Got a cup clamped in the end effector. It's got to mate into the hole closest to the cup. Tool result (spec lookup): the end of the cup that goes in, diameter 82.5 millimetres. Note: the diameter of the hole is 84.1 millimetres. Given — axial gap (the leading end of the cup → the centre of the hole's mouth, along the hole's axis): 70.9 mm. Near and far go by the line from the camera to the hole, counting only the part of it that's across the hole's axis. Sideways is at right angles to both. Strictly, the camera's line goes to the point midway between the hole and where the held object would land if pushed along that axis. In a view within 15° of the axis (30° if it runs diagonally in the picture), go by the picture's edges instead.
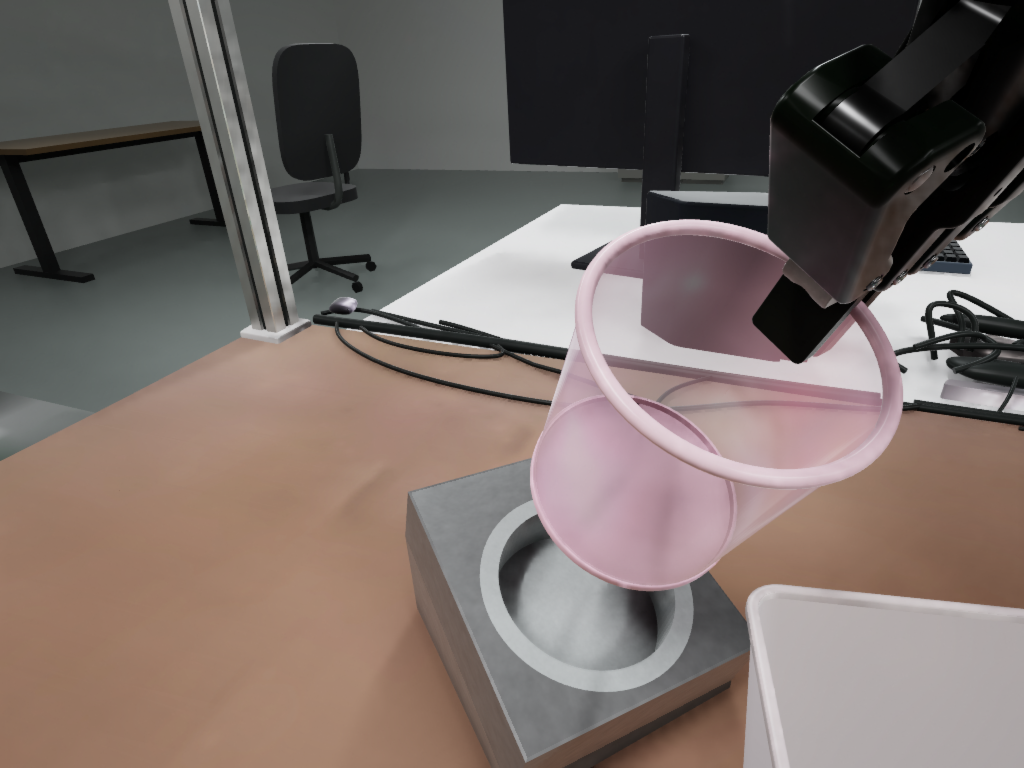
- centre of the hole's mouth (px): [587, 580]
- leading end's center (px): [632, 486]
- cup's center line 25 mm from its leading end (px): [653, 456]
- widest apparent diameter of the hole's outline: 186 px
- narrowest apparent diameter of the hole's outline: 152 px
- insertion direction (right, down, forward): [-0.15, 0.74, 0.66]
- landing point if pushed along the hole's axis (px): [591, 581]
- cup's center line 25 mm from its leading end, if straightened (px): [650, 443]
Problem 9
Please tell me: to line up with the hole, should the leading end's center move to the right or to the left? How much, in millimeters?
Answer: 1.8 mm left
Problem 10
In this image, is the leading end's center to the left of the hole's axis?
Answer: no
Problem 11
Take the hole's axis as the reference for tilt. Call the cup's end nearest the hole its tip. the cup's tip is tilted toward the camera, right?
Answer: no
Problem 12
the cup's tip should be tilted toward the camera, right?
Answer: yes
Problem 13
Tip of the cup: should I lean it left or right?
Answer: Right.
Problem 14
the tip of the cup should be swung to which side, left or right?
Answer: right
